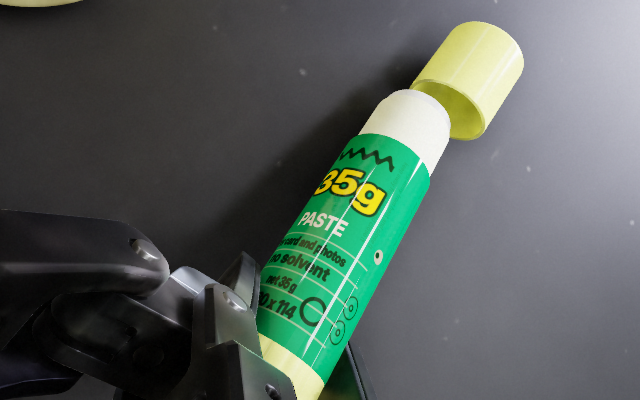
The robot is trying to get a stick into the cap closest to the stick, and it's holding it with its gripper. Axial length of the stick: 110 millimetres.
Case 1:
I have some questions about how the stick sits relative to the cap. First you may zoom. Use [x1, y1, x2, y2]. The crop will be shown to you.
[200, 0, 550, 350]
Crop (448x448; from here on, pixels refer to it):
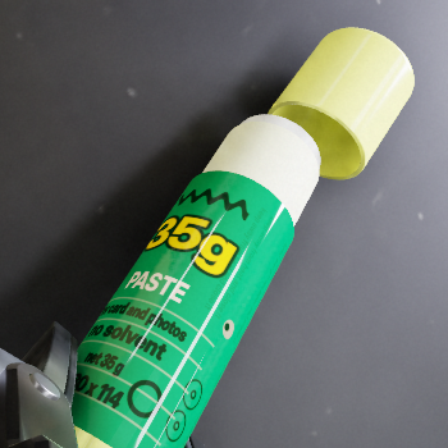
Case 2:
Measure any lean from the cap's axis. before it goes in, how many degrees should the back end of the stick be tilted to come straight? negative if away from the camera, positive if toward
-12.3°
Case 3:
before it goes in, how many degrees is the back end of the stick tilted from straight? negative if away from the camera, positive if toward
+12.3°
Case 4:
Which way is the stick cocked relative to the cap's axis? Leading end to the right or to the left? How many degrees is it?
Left, 3.8°
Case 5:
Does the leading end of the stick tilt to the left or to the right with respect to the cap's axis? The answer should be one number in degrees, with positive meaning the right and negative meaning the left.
-3.8
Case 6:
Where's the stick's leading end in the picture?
(277, 150)
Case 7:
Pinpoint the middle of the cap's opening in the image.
(313, 142)
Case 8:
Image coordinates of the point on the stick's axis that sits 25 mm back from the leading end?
(238, 214)
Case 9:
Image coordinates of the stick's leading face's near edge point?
(295, 121)
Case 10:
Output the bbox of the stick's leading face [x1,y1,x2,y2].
[235, 113, 321, 184]
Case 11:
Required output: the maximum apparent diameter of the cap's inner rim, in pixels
101 px
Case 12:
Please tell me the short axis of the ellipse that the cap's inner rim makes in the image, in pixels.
57 px
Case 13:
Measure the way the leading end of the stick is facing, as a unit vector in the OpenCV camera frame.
[0.48, -0.73, 0.48]
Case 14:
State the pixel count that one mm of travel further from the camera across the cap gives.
2.1
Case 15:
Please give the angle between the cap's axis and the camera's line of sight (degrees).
57.2°
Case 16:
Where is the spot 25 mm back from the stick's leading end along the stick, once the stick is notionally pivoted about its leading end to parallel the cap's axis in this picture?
(227, 219)
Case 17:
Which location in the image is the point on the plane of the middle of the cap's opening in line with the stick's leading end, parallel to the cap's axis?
(293, 127)
